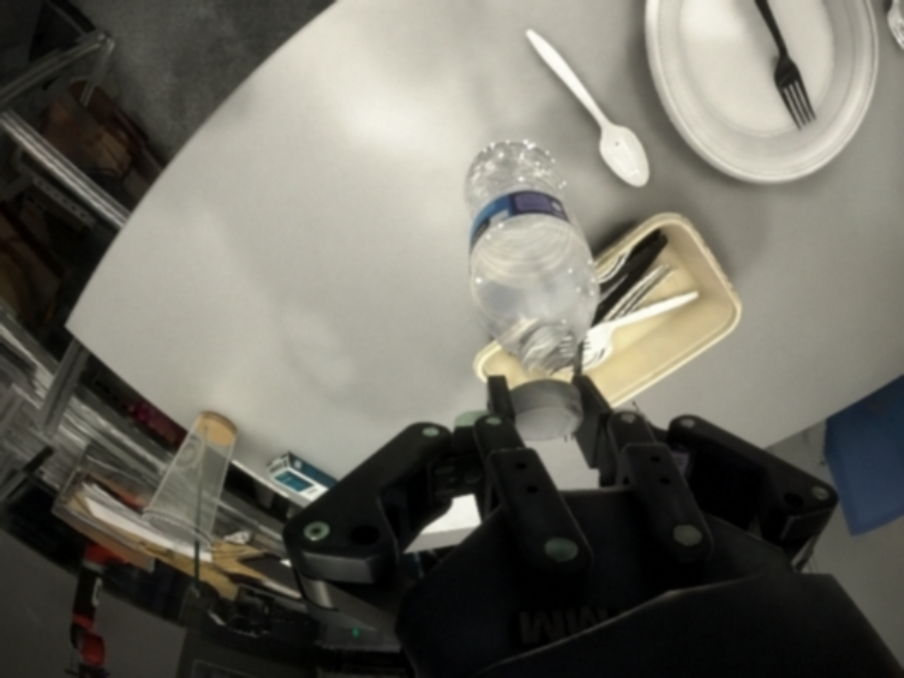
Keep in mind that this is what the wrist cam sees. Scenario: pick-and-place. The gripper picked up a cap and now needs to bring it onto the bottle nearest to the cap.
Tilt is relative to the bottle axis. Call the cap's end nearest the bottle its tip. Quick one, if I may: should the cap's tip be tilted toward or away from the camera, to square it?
Away
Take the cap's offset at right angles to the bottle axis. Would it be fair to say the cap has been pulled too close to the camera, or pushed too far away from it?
pushed
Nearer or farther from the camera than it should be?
farther
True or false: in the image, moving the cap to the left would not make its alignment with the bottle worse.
False
